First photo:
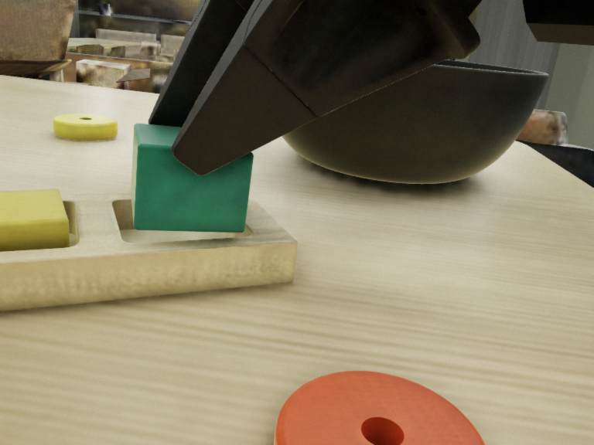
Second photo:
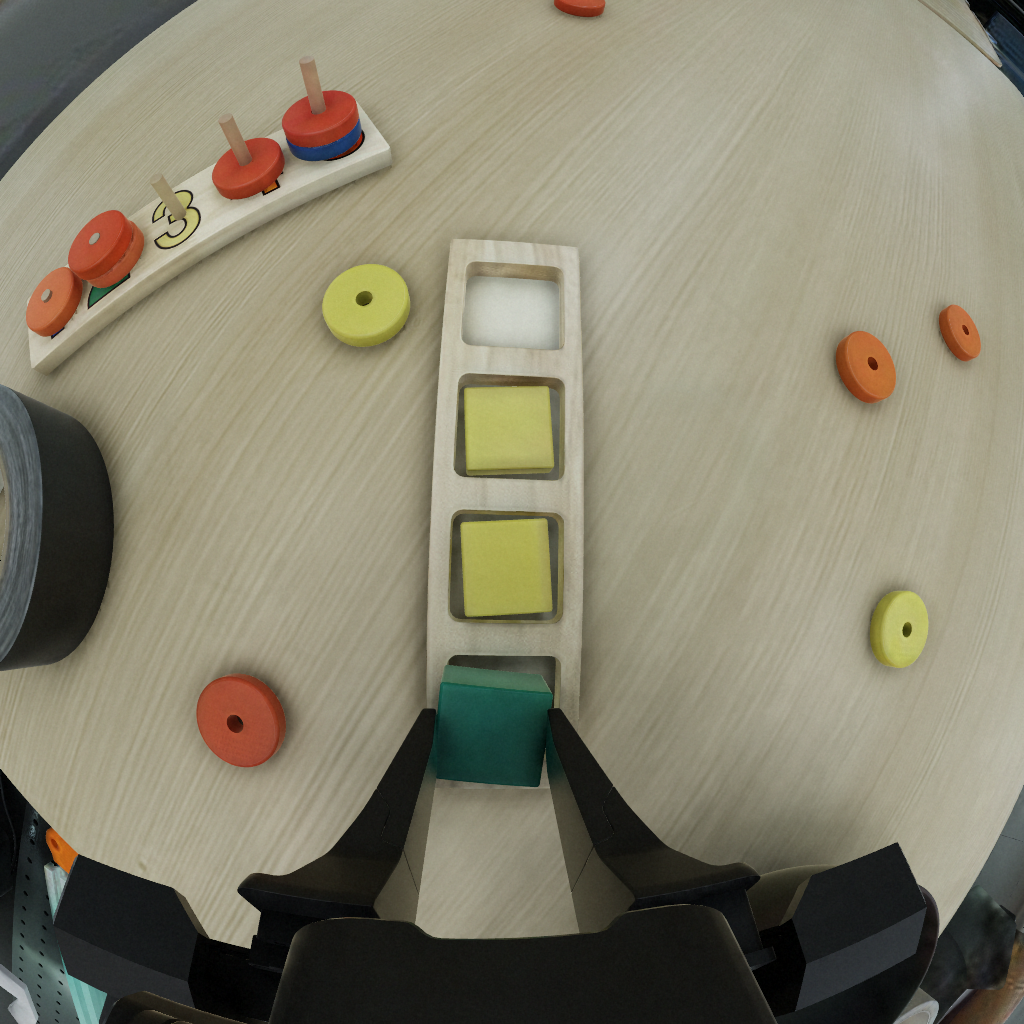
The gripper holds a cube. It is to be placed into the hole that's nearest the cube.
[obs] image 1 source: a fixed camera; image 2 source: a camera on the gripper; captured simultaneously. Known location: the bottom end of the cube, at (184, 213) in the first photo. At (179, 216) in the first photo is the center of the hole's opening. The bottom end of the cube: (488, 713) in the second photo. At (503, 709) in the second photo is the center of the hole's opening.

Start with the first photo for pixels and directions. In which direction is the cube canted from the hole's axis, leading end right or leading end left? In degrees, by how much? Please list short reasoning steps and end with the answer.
Leading end at (184, 213)
10 mm back along its center line: (187, 183)
If it were straight, that would be at (185, 183)
The difference has a component of 1.6 px right
At about 3.29 px/mm, that's 1.6 / 3.29 = 0.5 mm
Its rear end leans asin(0.5 / 10) = 3° that way, so its leading end points left
Answer: Left, 3°
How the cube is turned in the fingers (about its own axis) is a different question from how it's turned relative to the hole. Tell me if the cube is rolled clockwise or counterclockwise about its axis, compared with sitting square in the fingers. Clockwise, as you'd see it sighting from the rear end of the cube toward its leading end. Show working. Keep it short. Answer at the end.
Across its leading end, its midline runs from (131, 211) to (233, 215)
Square in the fingers, that would run from (132, 213) to (232, 213)
So it's rolled about 6° clockwise
Answer: Clockwise
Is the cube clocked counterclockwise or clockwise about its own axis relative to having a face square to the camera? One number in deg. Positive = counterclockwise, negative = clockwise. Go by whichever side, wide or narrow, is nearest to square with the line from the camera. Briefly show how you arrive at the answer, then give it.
Across its leading end, its midline runs from (131, 211) to (233, 215)
Square to the camera, that would run from (132, 209) to (234, 217)
So it's rolled about 8° counterclockwise
Answer: 8
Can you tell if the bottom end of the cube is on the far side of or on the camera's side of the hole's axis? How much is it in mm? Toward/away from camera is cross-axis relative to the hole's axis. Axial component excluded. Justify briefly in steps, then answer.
The first photo: leading end at (184, 213), hole at (179, 216)
The second photo: leading end at (488, 713), hole at (503, 709)
Let g be the gap along the axis, d the offset away from the first photo's camera, and s the offset to the right in the first photo
s ≈ 1.6 mm
In the first photo it looks 1.0 mm out along the axis: 0.94 g + 0.34 d = 1.0
In the second photo it looks -5.2 mm across the axis (right is positive): 0.9 d - 0.43 s = -5.2
Solving: g = 2.9 mm, d = -5.0 mm
Answer: Camera's side, 5.0 mm
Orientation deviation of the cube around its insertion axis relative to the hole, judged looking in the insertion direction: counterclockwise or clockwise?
clockwise
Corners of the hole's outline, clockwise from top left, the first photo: (110, 199), (221, 196), (256, 236), (123, 244)
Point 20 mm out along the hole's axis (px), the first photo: (181, 157)
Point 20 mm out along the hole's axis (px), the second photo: (506, 726)
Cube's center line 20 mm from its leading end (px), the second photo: (490, 733)
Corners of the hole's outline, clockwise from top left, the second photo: (446, 654), (561, 655), (557, 760), (445, 760)
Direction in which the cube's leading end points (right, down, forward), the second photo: [-0.08, 0.07, 0.99]
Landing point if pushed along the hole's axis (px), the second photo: (488, 711)
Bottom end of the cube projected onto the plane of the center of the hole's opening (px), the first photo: (184, 222)
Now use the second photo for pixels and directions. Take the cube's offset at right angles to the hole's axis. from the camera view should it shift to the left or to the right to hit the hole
to the right
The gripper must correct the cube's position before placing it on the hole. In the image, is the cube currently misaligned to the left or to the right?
To the left
